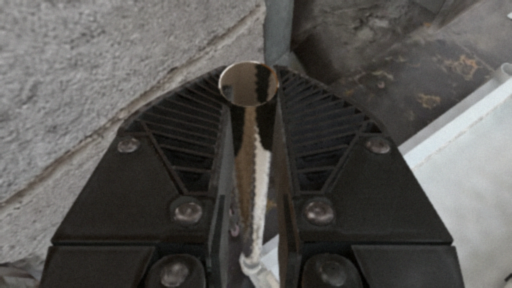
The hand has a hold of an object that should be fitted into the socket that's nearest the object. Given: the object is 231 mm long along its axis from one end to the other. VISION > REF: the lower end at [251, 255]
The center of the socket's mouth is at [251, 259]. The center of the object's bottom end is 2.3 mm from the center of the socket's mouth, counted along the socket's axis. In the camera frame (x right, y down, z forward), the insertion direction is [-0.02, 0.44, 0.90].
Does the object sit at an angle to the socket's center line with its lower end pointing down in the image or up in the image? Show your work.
Lower end at [251, 255]
50 mm back along its center line: [251, 242]
If it were straight, that would be at [252, 246]
The difference has a component of 4.0 px up in the image
At about 1.39 px/mm, that's 4.0 / 1.39 = 2.9 mm
Its rear end leans asin(2.9 / 50) = 3° that way, so its lower end points down in the image
So: down
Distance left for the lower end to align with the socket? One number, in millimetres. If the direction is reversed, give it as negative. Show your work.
Lower end at [251, 255], socket at [251, 259]
Gap along the axis ≈ 2.3 mm
Pushed straight in, it lands at [251, 256]
Its miss has a component of 0.9 px right
Scale that way ≈ 1.13 px/mm
Offset = 0.9 / 1.13 = 0.8 mm
So: +0.8
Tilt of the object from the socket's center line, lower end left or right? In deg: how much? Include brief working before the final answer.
Lower end at [251, 255]
50 mm back along its center line: [251, 242]
If it were straight, that would be at [252, 246]
The difference has a component of 0.5 px left
At about 1.35 px/mm, that's 0.5 / 1.35 = 0.4 mm
Its rear end leans asin(0.4 / 50) = 0° that way
So: 0°
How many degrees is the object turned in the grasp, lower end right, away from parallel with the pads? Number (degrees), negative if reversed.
0
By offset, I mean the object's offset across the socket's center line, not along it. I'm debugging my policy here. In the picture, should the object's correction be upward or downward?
Downward
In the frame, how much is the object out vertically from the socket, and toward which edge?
2.7 mm, toward the top edge
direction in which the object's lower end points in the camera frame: [-0.01, 0.49, 0.87]
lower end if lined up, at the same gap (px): [251, 258]
